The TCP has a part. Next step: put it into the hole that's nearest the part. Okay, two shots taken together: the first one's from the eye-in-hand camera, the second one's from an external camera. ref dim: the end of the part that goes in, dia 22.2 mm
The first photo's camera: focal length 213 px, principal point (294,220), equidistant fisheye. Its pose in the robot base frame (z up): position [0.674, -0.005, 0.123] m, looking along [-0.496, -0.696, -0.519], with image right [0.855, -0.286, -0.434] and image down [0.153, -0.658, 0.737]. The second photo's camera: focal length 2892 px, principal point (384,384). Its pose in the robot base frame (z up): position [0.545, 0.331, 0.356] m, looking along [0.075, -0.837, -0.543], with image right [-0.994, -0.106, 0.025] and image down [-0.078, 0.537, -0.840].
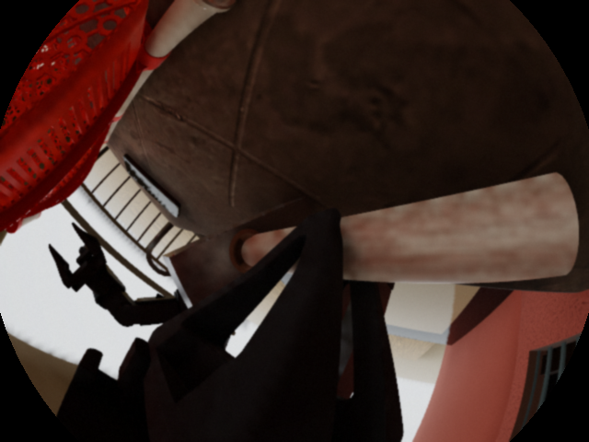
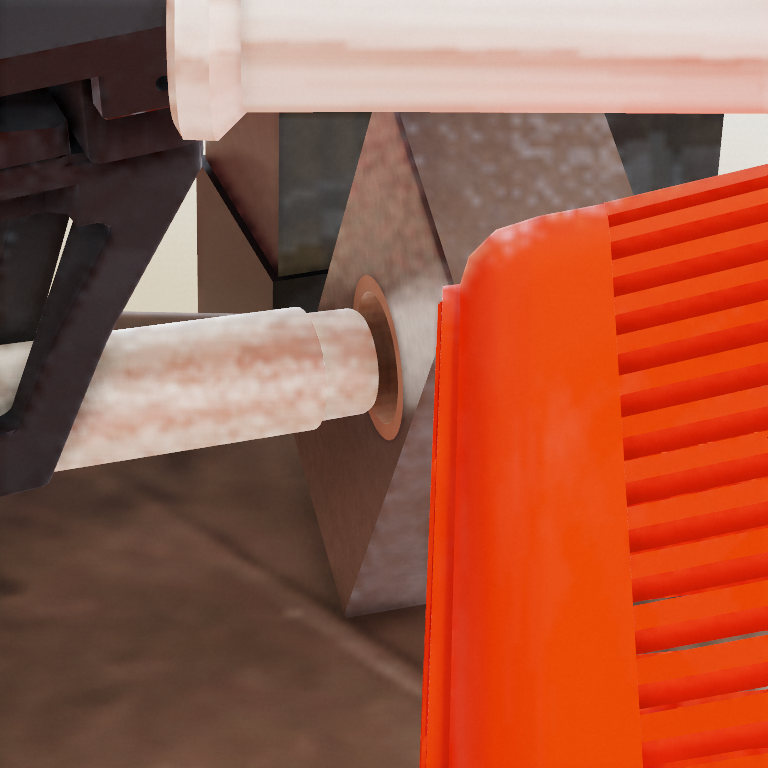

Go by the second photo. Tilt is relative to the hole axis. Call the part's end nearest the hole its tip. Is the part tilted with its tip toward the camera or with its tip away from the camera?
It's tilted 4° with its tip away from the camera.
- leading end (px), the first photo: (254,251)
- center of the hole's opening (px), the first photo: (249,251)
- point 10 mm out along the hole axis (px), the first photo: (257,251)
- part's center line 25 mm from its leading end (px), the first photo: (274,251)
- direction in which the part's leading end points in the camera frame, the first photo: [-0.61, 0.13, 0.78]
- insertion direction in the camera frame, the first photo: [-0.67, 0.12, 0.73]
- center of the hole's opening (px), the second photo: (377,357)
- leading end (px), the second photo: (360,360)
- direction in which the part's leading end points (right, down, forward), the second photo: [0.93, -0.14, 0.34]
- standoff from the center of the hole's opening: 2.7 mm
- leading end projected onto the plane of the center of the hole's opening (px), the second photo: (374,358)
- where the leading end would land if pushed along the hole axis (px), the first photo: (252,251)
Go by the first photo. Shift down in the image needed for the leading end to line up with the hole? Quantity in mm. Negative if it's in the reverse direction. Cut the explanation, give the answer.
-0.2
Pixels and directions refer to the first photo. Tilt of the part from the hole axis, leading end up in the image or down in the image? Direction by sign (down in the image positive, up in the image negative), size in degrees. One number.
0
